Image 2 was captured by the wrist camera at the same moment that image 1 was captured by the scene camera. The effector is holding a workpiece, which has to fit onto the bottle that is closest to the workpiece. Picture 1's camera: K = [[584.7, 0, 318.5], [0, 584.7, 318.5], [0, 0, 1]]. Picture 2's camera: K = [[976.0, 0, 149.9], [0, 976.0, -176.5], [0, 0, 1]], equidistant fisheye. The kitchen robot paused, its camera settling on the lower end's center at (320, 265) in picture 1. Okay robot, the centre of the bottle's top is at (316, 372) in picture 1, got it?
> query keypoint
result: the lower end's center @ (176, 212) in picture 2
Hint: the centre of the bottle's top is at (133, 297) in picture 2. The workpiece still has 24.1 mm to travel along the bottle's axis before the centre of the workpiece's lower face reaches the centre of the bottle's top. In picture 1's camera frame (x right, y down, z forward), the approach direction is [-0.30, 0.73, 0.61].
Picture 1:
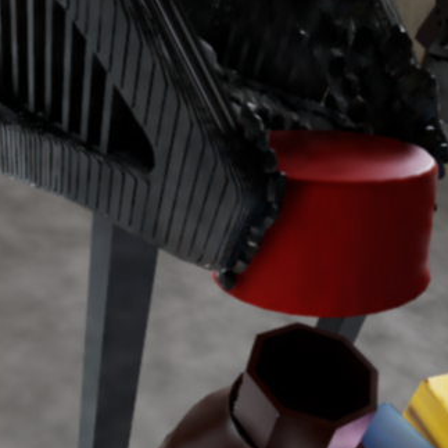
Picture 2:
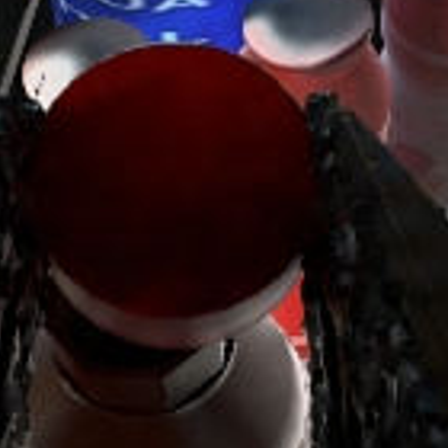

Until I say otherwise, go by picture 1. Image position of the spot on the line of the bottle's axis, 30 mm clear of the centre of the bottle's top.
(378, 229)

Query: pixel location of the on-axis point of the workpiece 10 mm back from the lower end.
(323, 196)

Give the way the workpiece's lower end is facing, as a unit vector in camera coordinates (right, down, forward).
[-0.04, 0.88, 0.48]

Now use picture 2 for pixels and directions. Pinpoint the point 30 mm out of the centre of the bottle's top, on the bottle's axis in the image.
(104, 170)

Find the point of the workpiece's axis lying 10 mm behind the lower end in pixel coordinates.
(175, 188)

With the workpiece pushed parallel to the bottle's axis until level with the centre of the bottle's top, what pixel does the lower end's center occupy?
(189, 309)

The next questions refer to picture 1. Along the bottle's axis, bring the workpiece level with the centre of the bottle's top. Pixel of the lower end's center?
(277, 378)

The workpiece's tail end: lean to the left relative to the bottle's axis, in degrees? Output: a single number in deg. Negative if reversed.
17

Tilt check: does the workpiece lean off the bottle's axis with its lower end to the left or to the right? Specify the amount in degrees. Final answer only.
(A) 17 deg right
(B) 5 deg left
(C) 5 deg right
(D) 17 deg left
A

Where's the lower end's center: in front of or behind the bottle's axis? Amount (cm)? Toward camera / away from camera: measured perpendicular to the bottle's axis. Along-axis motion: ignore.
0.51 cm in front

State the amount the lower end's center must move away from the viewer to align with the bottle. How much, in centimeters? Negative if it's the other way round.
0.51

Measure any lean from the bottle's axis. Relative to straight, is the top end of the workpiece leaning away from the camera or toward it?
It leans 8 degrees away from the camera.

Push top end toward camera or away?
toward

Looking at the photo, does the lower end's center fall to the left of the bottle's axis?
Yes

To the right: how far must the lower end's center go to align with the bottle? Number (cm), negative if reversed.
0.57

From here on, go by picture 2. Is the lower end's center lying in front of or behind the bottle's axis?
In front
